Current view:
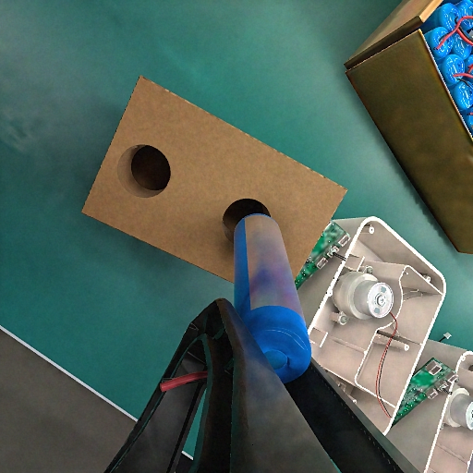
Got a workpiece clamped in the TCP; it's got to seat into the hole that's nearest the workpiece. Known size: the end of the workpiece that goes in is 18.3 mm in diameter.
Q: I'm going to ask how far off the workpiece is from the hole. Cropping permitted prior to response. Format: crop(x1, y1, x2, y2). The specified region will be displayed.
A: crop(180, 150, 420, 390)
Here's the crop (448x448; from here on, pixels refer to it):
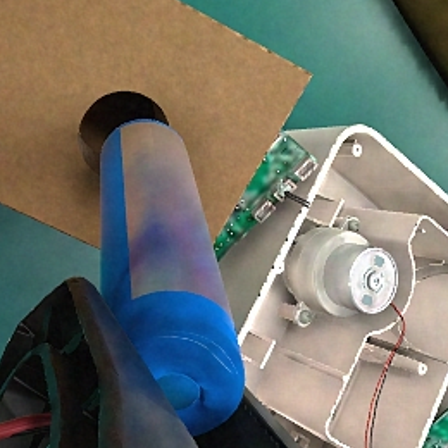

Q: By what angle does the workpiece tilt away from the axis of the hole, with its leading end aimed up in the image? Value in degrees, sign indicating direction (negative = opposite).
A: +13

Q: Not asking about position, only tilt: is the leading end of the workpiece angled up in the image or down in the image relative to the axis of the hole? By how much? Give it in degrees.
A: 13 degrees up

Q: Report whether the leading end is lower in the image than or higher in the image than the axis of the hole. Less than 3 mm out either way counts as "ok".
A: Lower

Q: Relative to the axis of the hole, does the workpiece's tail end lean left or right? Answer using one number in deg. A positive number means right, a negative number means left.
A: -3
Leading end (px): (143,157)
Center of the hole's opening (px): (124,137)
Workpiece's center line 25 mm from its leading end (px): (151,219)
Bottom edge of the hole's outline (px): (123,181)
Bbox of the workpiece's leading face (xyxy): [100, 117, 185, 194]
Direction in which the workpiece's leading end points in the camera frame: [-0.01, -0.45, 0.89]
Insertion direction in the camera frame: [-0.07, -0.25, 0.97]

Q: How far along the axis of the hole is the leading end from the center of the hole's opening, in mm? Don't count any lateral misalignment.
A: Hard to tell when looking along the axis: roughly 1 to 16 mm. A side view would settle it.
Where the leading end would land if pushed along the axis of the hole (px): (141,153)
